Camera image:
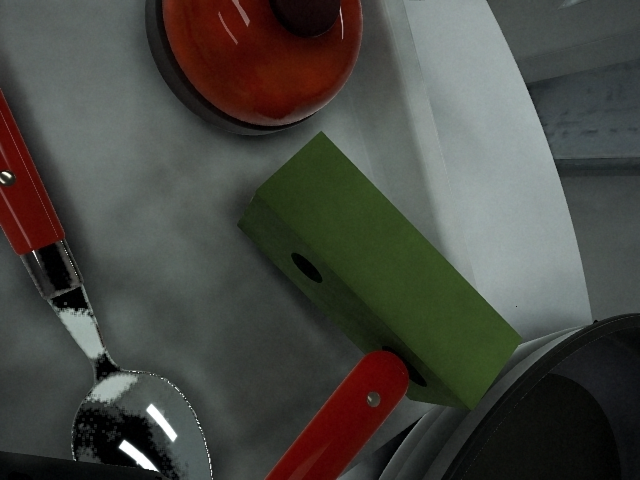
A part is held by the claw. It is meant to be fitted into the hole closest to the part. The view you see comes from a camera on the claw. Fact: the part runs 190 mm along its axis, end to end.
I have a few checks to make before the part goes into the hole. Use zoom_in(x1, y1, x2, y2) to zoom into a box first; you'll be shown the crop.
zoom_in(220, 240, 460, 480)
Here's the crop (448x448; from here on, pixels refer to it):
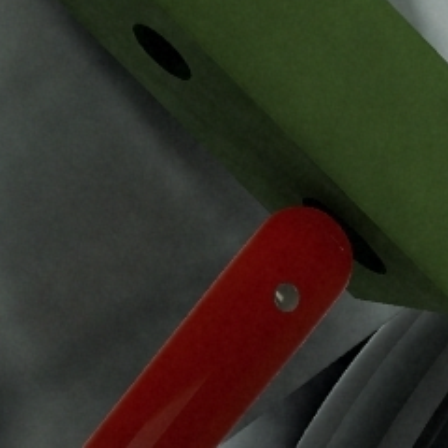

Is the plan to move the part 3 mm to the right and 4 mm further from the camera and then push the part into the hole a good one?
Yes. It's already straight, so go ahead.
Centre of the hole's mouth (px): (343, 236)
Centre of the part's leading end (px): (332, 221)
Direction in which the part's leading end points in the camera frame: [0.66, -0.66, 0.36]
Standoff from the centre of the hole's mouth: 0 mm
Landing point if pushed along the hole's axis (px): (333, 219)
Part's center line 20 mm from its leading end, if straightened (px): (260, 311)
